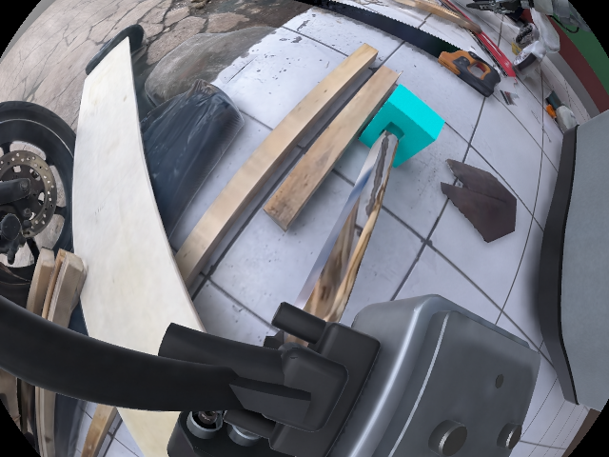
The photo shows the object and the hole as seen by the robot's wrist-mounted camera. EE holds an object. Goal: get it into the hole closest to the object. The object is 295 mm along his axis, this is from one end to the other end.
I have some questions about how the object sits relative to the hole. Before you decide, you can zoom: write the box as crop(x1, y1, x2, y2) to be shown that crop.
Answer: crop(290, 90, 450, 250)
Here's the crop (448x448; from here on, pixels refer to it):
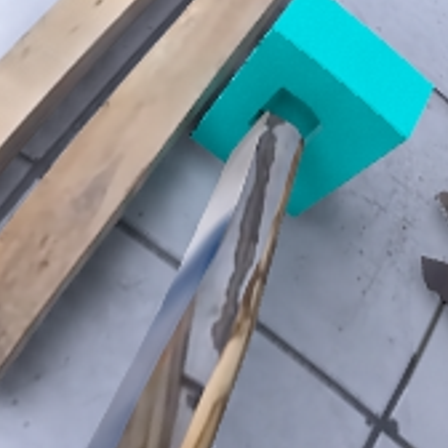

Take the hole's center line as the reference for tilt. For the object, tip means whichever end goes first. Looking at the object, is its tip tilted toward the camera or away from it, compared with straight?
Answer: away

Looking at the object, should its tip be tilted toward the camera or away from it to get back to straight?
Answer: toward

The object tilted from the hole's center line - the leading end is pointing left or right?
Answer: Left

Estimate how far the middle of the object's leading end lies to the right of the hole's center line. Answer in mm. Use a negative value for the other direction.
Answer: -1

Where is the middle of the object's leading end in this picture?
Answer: (269, 146)

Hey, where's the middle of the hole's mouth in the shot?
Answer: (285, 124)

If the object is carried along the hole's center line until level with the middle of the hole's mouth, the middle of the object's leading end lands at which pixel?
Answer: (284, 123)

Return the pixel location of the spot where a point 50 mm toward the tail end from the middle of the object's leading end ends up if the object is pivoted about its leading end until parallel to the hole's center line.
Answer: (208, 236)
